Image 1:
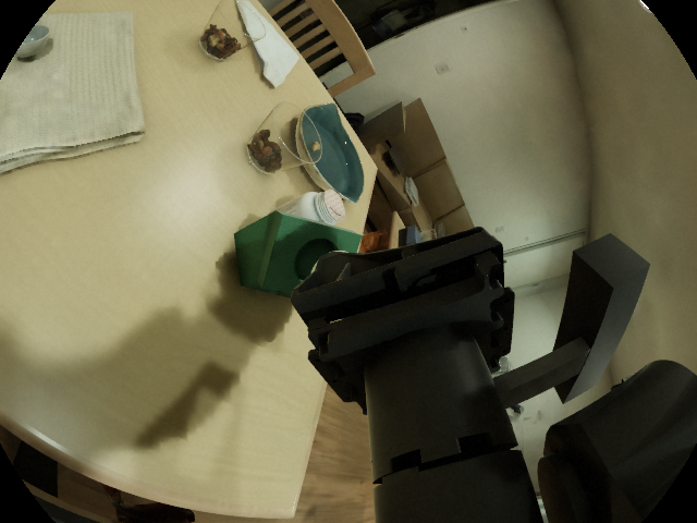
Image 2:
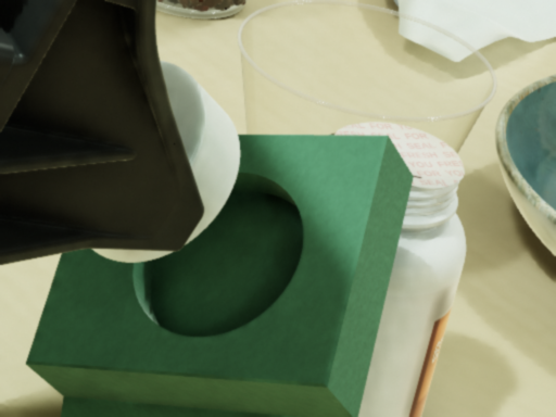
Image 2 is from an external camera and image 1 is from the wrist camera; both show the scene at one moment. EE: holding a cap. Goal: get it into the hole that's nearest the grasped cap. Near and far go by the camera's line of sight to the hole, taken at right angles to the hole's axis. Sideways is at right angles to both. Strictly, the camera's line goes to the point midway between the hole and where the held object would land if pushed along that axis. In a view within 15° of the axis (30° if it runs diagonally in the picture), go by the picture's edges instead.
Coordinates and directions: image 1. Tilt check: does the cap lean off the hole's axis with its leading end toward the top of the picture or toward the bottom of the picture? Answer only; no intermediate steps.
up

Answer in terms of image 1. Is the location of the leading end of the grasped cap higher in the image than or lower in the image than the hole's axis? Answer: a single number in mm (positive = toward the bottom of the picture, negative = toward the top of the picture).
-1

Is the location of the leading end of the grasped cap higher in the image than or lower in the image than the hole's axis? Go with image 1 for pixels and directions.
higher

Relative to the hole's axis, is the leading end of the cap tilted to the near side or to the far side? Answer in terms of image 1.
far side

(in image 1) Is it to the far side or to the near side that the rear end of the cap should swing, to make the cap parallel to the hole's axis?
far side
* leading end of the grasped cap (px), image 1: [335, 276]
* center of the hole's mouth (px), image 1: [318, 262]
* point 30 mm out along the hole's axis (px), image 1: [332, 274]
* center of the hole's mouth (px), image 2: [216, 252]
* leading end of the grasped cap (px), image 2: [156, 177]
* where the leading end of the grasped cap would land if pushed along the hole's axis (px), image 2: [218, 250]
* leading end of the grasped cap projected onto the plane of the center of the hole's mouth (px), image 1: [318, 262]
